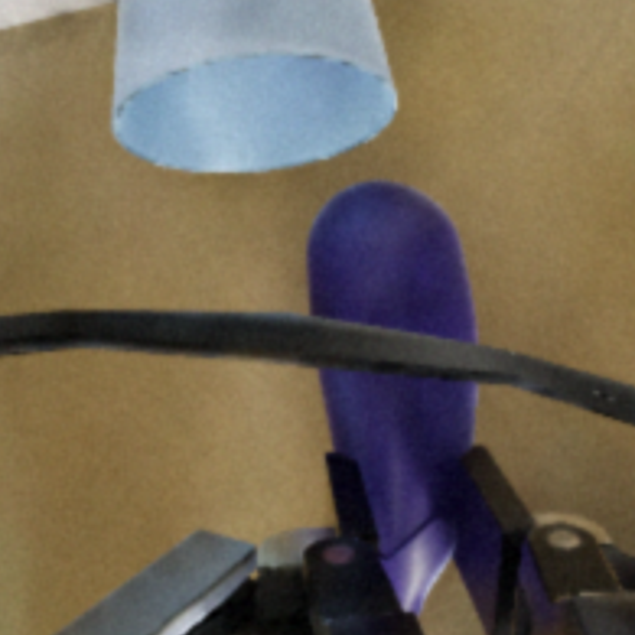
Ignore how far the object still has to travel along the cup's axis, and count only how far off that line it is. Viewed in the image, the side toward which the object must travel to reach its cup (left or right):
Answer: Left
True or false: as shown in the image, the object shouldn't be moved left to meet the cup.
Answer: False
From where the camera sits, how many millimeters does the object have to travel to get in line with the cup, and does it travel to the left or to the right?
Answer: 20 mm, to the left
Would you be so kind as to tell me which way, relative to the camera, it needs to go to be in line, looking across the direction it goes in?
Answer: Toward the camera
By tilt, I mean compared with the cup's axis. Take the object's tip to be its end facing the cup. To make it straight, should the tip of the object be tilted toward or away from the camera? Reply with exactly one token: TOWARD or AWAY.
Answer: AWAY
